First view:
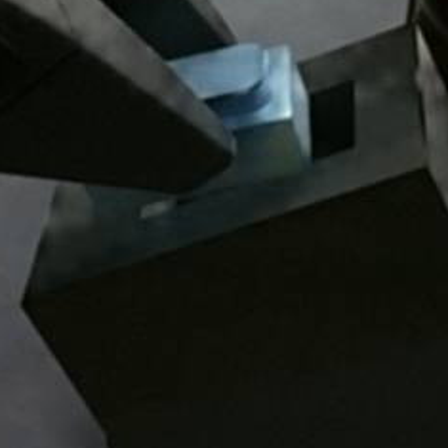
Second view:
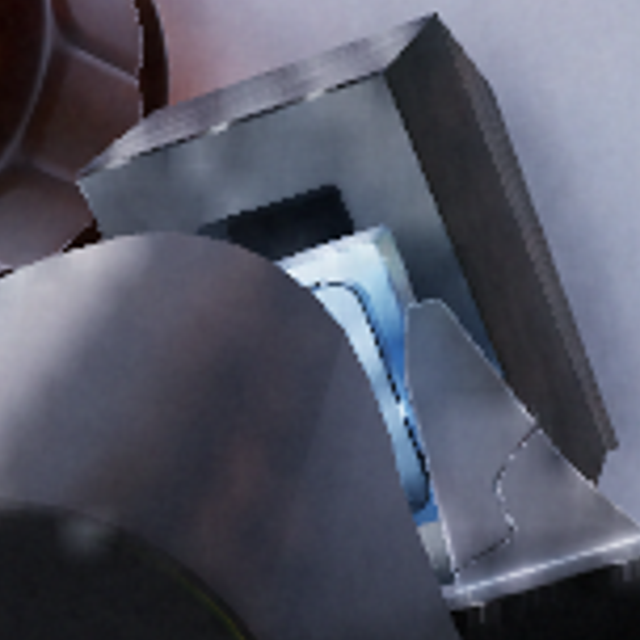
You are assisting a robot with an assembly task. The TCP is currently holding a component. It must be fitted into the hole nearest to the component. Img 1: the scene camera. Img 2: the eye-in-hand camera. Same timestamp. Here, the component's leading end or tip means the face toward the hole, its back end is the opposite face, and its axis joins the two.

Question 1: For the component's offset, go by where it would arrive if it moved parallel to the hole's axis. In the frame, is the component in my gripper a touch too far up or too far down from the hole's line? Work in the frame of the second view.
down

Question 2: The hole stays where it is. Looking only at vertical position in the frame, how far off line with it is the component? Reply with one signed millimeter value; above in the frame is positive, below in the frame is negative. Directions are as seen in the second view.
-2.1 mm

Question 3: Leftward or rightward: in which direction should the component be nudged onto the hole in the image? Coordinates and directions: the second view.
Leftward

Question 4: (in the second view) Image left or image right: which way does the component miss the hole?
Image right

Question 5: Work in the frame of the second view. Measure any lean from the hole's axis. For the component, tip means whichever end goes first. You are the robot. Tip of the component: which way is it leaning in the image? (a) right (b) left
b

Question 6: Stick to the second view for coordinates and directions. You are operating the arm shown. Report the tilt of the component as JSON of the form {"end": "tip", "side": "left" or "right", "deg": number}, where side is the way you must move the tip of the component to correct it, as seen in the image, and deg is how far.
{"end": "tip", "side": "right", "deg": 5}

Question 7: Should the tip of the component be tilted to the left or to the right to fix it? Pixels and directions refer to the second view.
The tip should be tilted to the right.

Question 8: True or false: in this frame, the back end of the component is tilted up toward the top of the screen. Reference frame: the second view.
True

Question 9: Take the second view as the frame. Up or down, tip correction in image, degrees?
Up 11°
